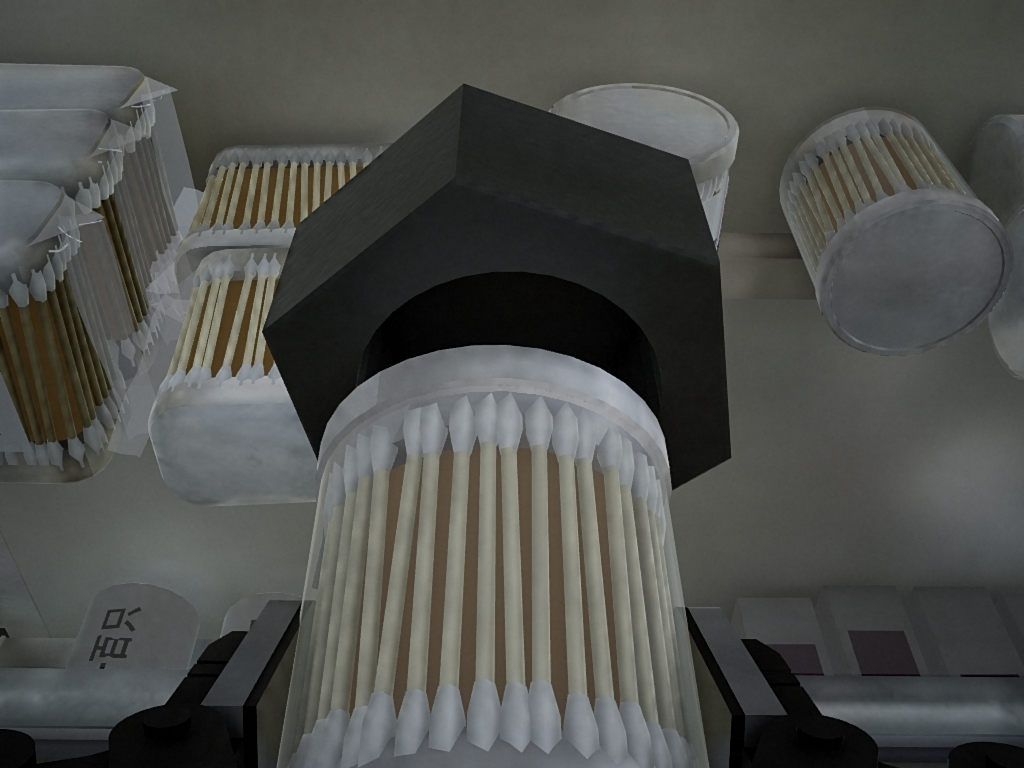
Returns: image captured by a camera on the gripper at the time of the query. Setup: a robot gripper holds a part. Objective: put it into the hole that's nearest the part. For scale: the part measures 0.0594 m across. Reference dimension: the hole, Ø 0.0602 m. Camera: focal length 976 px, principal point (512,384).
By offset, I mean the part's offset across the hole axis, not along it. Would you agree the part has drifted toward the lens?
Yes

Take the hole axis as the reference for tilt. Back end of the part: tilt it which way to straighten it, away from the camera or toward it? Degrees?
Toward the camera, 6°

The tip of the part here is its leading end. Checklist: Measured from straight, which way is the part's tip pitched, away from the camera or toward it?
The tip is pitched 6° toward the camera.

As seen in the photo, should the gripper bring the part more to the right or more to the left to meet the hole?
It should bring it more to the right.

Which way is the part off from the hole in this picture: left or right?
left
